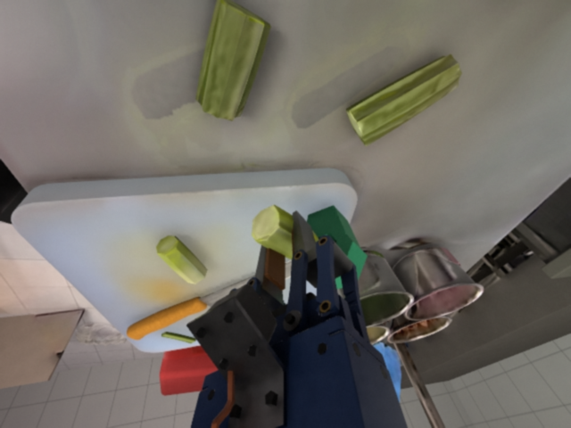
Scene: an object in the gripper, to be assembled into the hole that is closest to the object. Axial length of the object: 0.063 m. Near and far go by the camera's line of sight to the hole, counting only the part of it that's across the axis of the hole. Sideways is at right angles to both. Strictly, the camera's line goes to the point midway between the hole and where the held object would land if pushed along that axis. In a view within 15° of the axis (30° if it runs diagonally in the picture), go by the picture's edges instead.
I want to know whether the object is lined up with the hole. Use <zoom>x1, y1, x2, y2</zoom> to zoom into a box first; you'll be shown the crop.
<zoom>240, 180, 370, 310</zoom>
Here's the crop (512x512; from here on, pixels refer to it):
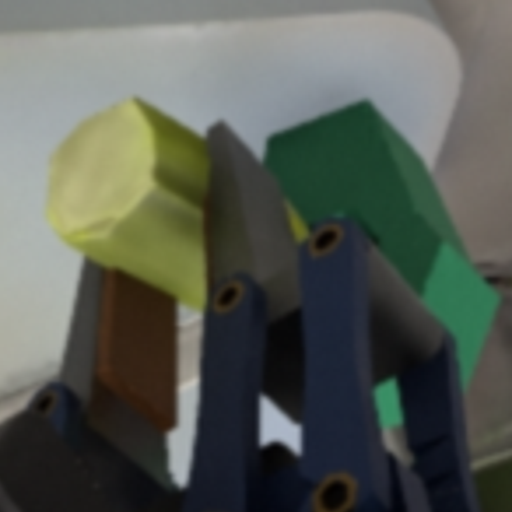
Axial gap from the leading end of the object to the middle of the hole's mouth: 21.5 mm
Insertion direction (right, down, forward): [0.59, 0.49, 0.64]
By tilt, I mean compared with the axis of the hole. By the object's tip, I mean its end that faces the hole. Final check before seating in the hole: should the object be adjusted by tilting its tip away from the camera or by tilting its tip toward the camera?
It should be adjusted by tilting its tip 6° toward the camera.
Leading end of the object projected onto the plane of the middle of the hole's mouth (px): (307, 299)
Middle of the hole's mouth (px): (324, 275)
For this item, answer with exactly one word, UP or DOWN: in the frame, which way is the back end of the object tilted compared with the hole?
DOWN
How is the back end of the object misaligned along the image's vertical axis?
Tilted down
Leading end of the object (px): (261, 266)
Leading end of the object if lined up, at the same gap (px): (280, 240)
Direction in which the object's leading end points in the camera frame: [0.56, 0.41, 0.72]
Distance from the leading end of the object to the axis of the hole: 7.6 mm
